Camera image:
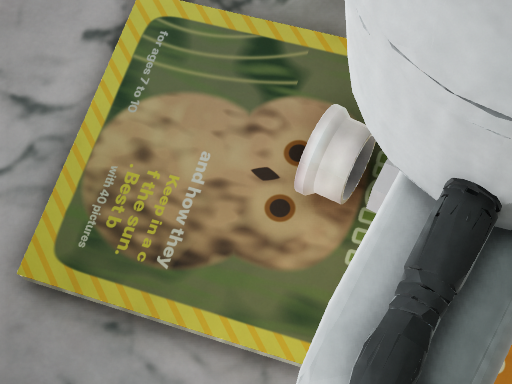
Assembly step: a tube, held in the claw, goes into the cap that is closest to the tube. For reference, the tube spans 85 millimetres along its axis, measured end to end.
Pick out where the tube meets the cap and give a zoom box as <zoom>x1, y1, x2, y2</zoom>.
<zoom>290, 100, 430, 240</zoom>
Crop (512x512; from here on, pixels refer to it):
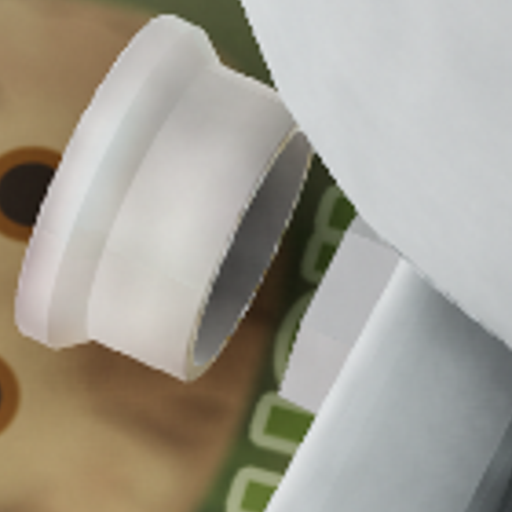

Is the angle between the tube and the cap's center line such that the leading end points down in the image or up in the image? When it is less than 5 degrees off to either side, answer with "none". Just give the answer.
none

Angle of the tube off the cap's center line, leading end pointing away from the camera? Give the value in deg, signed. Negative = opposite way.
0

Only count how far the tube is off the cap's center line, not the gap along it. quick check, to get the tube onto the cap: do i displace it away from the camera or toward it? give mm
away from the camera, 14 mm

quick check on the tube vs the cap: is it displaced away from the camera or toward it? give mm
toward the camera, 14 mm
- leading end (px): (336, 288)
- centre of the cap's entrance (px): (253, 246)
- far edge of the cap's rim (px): (272, 255)
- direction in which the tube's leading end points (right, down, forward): [-0.87, -0.42, 0.25]
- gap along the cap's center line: 0.011 m
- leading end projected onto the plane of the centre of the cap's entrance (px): (230, 239)
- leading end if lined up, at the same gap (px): (355, 293)
